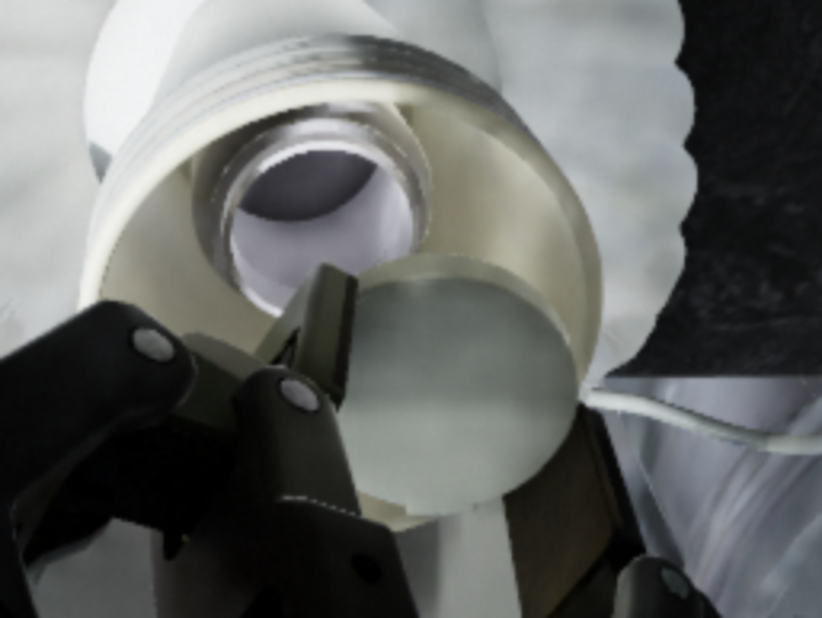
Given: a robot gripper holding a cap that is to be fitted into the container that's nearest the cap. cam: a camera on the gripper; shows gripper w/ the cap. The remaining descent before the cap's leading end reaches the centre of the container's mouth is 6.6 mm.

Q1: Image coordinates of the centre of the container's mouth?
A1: (348,338)
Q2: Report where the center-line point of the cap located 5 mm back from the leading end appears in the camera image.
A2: (436,392)
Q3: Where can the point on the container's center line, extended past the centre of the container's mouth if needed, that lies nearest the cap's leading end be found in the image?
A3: (354,361)
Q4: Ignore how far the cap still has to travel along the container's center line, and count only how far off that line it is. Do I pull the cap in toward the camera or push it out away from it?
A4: Pull it in toward the camera, 7 mm.
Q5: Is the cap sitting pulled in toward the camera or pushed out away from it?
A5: Pushed out away from the camera, 7 mm.
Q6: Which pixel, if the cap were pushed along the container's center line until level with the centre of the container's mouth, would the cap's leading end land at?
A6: (427,351)
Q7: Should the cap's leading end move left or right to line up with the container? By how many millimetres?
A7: left, 11 mm
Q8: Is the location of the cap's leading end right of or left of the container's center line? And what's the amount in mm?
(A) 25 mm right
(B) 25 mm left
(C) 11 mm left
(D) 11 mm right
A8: D
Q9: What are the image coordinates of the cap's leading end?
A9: (436,374)
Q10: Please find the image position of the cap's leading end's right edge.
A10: (571,344)
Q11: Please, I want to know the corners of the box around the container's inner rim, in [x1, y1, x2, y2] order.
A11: [97, 100, 585, 527]
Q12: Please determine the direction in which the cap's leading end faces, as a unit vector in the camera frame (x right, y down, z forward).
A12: [-0.02, -0.50, 0.87]
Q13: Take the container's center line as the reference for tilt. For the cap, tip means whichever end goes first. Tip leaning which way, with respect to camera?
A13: Away from the camera.
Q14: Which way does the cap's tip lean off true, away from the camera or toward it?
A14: Away
